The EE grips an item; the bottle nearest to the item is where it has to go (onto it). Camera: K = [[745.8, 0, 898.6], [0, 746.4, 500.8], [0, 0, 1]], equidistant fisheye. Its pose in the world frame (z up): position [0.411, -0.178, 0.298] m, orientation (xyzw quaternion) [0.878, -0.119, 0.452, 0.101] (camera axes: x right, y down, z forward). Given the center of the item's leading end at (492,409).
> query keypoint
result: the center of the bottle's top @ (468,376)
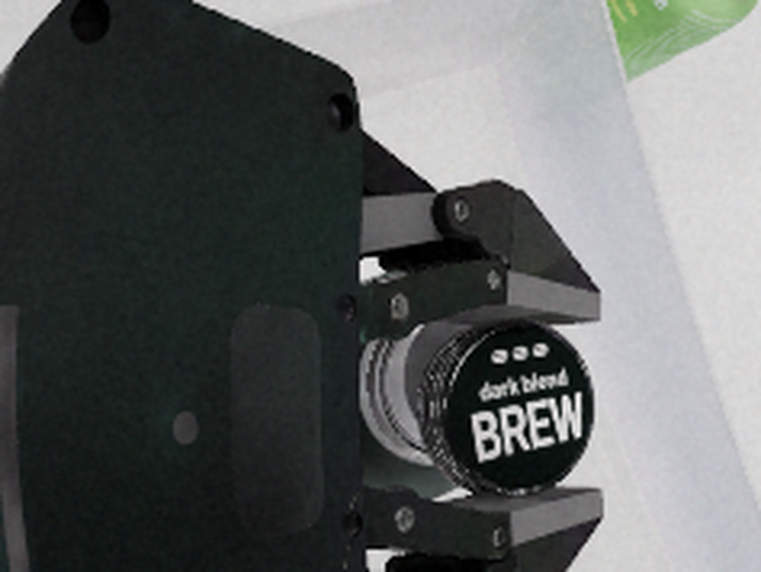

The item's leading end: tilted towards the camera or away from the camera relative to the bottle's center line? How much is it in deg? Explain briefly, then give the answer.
If it were straight, the item would be seen about 24° from end-on
It's seen about 23° from end-on
Its tail end leans 24 - 23 = 1° towards the camera, so its leading end points away from the camera
So: 1° away
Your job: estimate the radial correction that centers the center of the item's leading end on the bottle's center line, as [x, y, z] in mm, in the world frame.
[-0.3, 8.2, 0.0]
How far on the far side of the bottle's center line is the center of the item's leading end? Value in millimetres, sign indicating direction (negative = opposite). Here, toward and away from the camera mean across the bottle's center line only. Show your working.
Leading end at (492,409), bottle at (468,376)
Gap along the axis ≈ 9.7 mm
Pushed straight on, it lands at (476,410)
Its miss has a component of 4.6 px away from the camera
Scale that way ≈ 3.75 px/mm
Offset = 4.6 / 3.75 = 1.2 mm
So: 1.2
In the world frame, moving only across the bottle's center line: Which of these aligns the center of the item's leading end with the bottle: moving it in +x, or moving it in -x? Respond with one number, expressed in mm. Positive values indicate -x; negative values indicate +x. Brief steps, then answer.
Move down in the image ≈ -8.1 mm, along [-0.12, -0.99, 0.00]
Move away from the camera ≈ -1.2 mm, along [0.99, -0.12, 0.00]
x: -8.1 × -0.12 + -1.2 × 0.99 = -0.2 mm
So: 0.2
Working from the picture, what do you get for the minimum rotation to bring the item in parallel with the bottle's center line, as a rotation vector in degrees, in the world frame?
[0, 1, 0]
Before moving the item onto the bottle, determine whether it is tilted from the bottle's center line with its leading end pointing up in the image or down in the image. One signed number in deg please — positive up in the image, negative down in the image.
0
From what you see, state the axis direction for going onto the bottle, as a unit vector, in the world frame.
[0.00, 0.00, -1.00]
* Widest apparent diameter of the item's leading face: 168 px
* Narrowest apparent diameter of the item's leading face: 147 px
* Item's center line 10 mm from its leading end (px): (509,408)
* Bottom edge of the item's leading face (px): (501,492)
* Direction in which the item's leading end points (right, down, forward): [-0.81, -0.08, 0.58]
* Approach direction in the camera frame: [-0.82, -0.07, 0.57]
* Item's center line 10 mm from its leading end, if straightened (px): (509,407)
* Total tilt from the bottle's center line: 1°
